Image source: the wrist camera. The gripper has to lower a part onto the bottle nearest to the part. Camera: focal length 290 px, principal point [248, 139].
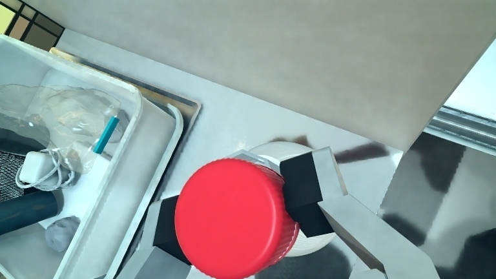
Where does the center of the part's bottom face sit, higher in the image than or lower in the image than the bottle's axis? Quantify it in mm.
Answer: Lower, 8.6 mm
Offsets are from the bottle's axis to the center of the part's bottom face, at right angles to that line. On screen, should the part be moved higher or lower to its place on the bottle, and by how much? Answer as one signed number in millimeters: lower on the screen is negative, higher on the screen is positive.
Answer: +8.6 mm
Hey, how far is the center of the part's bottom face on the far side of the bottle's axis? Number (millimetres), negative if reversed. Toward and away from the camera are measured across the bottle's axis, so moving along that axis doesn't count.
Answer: -6.5
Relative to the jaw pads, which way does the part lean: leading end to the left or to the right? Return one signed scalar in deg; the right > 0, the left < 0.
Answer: -2
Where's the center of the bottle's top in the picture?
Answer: [240, 186]
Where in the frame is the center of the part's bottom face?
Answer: [251, 214]
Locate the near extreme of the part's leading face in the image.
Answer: [301, 221]
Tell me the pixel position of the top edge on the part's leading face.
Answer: [257, 165]
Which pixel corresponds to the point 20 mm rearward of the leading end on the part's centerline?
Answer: [225, 216]
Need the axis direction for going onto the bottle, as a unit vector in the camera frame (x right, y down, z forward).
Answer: [0.34, 0.23, 0.91]
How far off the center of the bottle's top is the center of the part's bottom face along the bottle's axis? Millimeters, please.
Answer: 3.9 mm
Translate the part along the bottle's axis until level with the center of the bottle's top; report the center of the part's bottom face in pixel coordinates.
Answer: [255, 214]
